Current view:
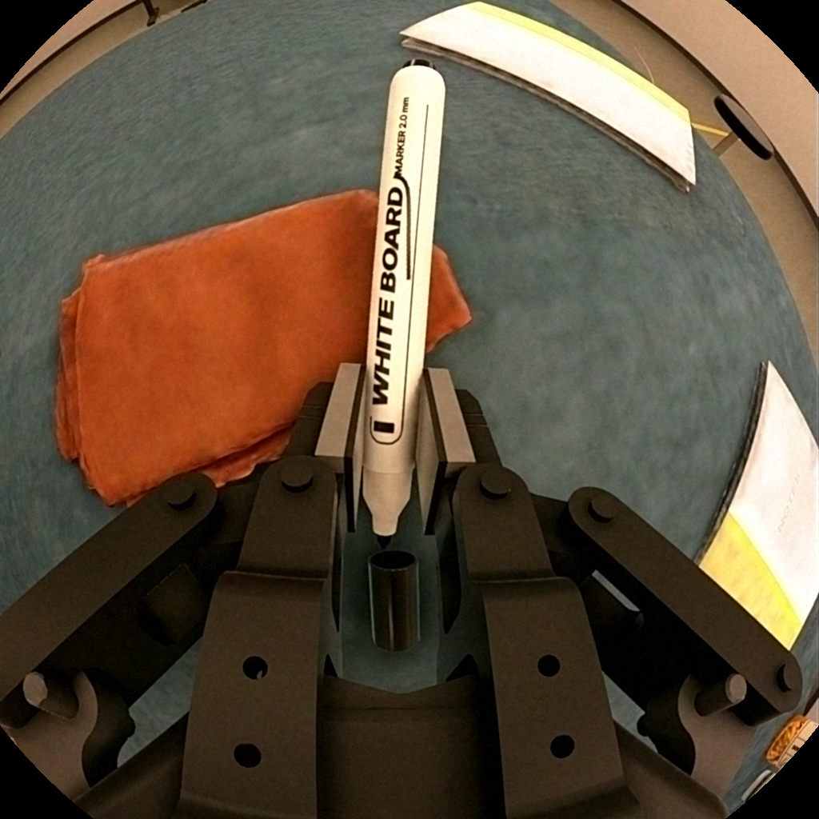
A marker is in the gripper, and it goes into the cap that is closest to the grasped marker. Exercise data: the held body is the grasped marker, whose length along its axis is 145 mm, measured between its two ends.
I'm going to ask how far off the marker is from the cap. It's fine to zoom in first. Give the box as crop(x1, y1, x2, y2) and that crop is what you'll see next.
crop(300, 420, 470, 590)
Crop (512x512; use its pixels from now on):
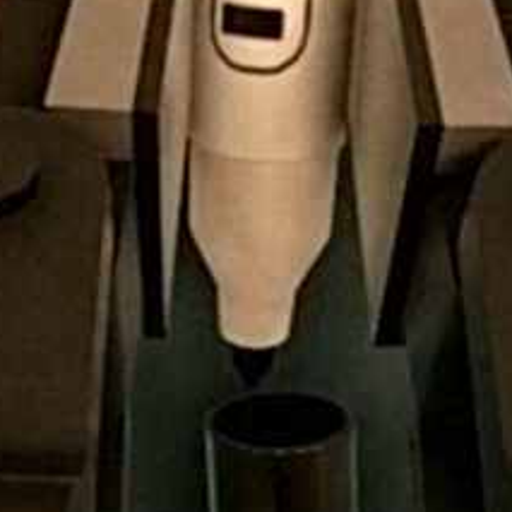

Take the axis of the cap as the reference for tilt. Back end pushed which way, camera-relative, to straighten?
Away from the camera.

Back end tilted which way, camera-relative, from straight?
Toward the camera.

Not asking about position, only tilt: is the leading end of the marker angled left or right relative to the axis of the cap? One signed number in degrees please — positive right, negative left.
-4.4
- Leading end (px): (251, 382)
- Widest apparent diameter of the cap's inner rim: 129 px
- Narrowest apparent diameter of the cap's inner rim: 52 px
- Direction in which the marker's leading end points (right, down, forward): [-0.07, 0.98, 0.19]
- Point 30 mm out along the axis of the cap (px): (271, 129)
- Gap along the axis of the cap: 5.1 mm
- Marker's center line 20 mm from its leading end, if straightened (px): (245, 185)
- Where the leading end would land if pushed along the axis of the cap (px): (253, 428)
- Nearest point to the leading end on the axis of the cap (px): (277, 373)
